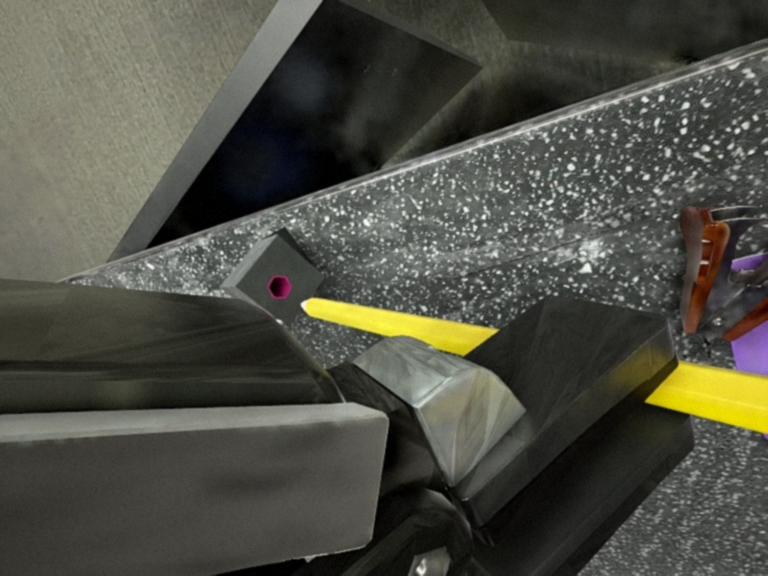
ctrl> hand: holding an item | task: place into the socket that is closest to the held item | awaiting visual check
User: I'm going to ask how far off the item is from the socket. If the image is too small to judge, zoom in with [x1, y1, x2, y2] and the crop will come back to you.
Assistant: [230, 240, 350, 360]
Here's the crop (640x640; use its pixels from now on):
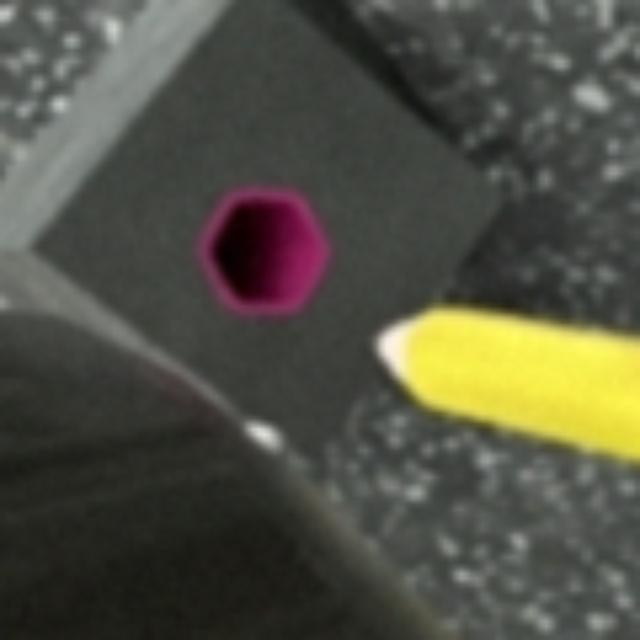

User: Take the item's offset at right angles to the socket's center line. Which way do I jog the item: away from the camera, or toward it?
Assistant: away

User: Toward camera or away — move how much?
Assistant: 1.9 mm away from the camera.
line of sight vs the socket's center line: 20°
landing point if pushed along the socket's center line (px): (243, 335)
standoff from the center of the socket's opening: 27.1 mm
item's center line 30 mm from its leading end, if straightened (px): (563, 348)
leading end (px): (371, 340)

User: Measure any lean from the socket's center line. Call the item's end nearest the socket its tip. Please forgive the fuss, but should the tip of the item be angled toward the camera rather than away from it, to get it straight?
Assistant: No

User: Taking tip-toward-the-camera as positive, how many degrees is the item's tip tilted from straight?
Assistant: 2 degrees
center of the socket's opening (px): (264, 251)

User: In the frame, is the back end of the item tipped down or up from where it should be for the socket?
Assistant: down

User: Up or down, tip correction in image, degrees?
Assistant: Down 4°
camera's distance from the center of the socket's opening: 19.2 cm

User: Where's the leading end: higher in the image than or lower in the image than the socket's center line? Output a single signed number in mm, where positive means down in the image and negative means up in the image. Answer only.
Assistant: 6.9

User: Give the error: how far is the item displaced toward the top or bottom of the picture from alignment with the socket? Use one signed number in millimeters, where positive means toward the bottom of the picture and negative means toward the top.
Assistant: +6.9 mm
